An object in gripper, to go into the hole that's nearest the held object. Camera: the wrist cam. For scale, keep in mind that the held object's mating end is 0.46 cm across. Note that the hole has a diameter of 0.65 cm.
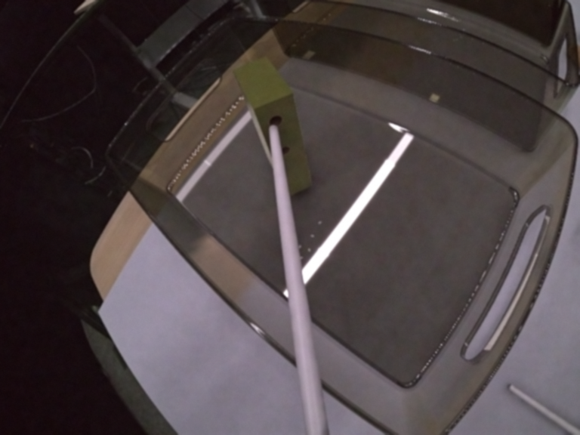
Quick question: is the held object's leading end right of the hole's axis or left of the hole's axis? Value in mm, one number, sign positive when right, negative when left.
-2.6

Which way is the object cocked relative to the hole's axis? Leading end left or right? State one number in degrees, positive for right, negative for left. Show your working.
Leading end at [273, 127]
50 mm back along its center line: [285, 212]
If it were straight, that would be at [318, 211]
The difference has a component of 28.7 px left
At about 2.68 px/mm, that's 28.7 / 2.68 = 10.7 mm
Its rear end leans asin(10.7 / 50) = 12° that way, so its leading end points right
So: 12

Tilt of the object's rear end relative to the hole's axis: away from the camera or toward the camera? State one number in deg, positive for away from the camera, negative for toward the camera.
-10

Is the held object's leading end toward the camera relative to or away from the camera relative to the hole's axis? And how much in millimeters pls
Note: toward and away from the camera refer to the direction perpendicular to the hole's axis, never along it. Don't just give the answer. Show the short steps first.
Leading end at [273, 127], hole at [275, 121]
Gap along the axis ≈ 1.5 mm
Pushed straight in, it lands at [272, 125]
Its miss has a component of 2.3 px away from the camera
Scale that way ≈ 1.44 px/mm
Offset = 2.3 / 1.44 = 1.6 mm
So: 1.6 mm away

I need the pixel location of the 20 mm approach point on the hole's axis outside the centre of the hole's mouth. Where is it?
[291, 149]

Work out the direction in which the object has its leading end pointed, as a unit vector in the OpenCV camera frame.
[-0.13, -0.83, 0.55]

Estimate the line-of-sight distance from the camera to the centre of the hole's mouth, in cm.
13.3 cm
